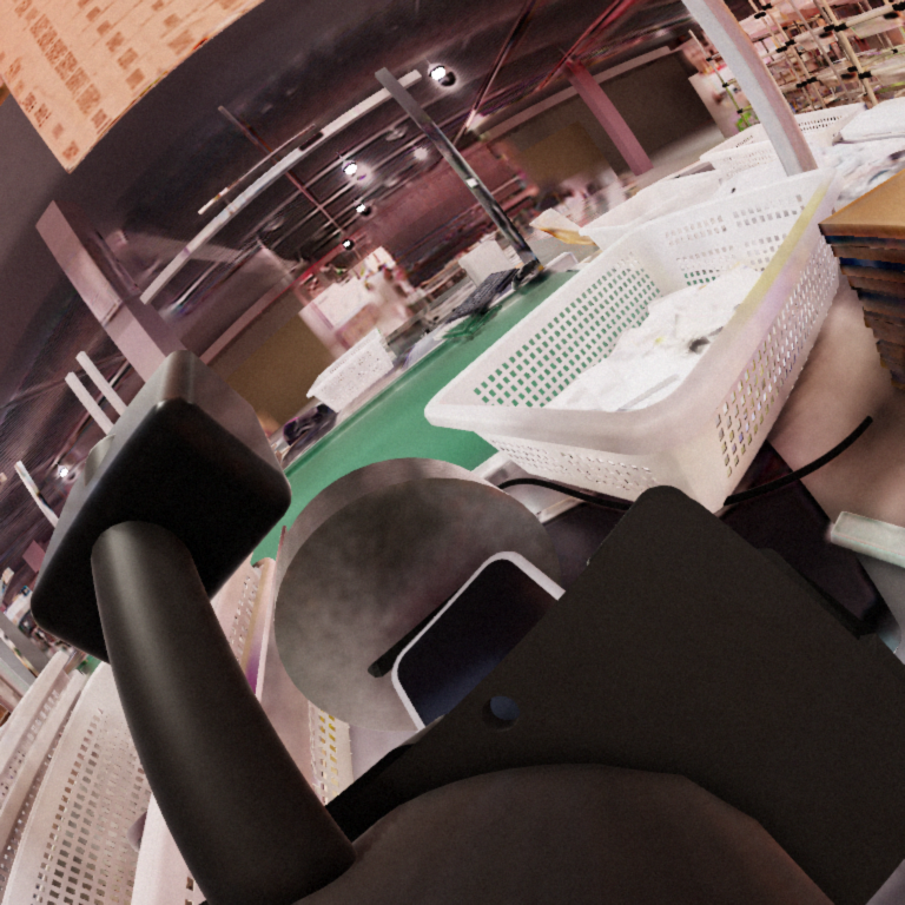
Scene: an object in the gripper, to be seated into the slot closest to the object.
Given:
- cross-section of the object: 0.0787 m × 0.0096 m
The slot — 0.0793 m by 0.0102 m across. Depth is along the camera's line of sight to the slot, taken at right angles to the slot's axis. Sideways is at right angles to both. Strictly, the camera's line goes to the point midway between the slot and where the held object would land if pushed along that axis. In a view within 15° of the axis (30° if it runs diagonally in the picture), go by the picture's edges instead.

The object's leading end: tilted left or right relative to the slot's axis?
left
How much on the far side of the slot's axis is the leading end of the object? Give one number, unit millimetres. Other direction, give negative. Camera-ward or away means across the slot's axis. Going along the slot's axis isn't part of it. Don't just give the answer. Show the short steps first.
Leading end at [446, 610], slot at [429, 625]
Gap along the axis ≈ 18.0 mm
Pushed straight in, it lands at [434, 591]
Its miss has a component of 26.8 px closer to the camera
Scale that way ≈ 1.7 px/mm
Offset = 26.8 / 1.7 = 15.8 mm
Final answer: -15.8
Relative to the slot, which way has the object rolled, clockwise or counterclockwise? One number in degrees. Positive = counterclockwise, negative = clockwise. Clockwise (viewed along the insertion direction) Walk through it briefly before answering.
Across its leading end, its midline runs from [398, 660] to [496, 556]
Matched to the slot, that would run from [394, 658] to [499, 559]
So it's rolled about 6° counterclockwise
Final answer: 6
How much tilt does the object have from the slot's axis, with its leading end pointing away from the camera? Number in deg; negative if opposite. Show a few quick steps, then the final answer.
If it were straight, the object would be seen about 36° from end-on
It's seen about 46° from end-on
Its tail end leans 46 - 36 = 10° farther from the camera, so its leading end points closer to the camera
Final answer: -10
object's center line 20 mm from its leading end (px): [468, 637]
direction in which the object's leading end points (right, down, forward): [-0.45, -0.29, 0.84]
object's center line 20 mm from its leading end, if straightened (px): [462, 634]
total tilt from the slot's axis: 10°
